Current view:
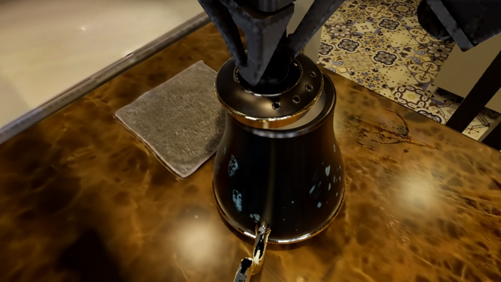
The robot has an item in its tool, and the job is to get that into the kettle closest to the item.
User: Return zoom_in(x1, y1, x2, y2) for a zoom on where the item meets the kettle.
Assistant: zoom_in(70, 0, 330, 260)
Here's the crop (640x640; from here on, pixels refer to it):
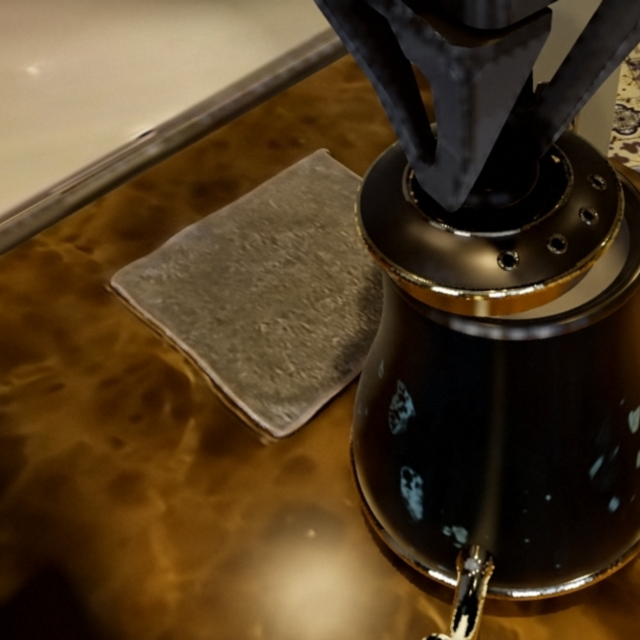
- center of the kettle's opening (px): [514, 222]
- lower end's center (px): [488, 231]
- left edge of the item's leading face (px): [377, 232]
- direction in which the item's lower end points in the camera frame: [0.07, 0.60, 0.80]
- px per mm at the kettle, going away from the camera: 2.1
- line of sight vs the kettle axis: 47°
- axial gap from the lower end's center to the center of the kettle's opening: 8 mm
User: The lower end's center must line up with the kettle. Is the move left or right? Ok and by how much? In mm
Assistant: right, 9 mm
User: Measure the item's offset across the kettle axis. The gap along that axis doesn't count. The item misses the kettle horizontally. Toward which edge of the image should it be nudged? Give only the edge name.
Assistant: right
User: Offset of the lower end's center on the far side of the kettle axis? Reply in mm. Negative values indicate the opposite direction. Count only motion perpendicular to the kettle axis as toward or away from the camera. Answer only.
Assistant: -12
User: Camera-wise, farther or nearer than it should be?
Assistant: Nearer
